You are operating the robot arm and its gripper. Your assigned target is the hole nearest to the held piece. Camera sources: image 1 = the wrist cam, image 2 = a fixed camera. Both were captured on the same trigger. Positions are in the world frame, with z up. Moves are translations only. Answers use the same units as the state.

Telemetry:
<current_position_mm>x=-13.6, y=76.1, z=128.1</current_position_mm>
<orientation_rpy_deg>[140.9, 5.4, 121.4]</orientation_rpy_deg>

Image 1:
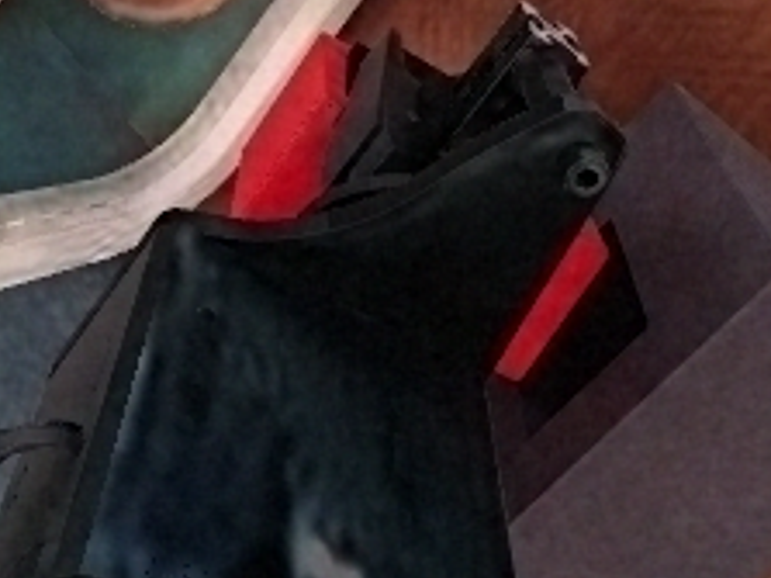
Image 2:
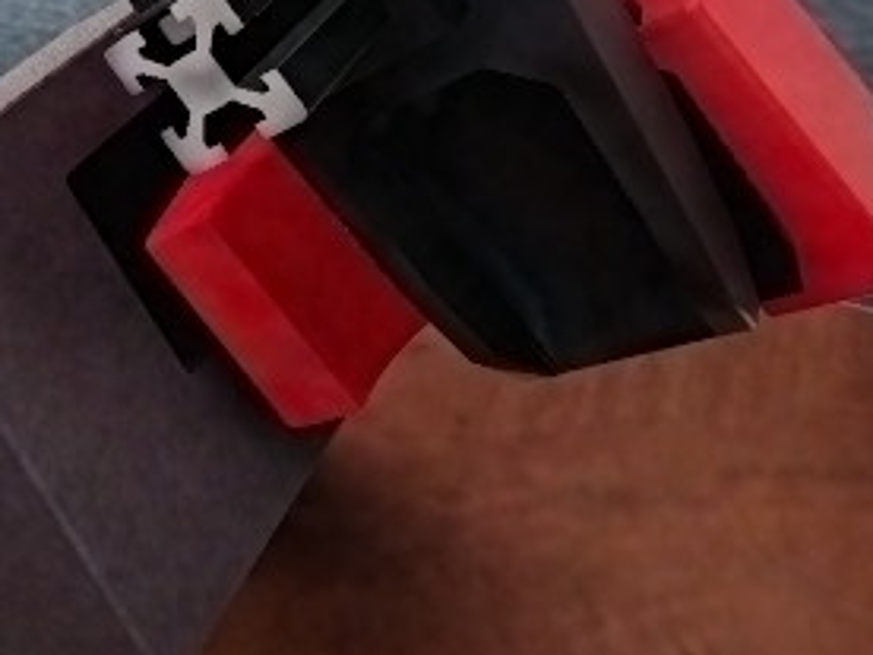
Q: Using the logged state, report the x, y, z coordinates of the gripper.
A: x=-13.6, y=76.1, z=128.1
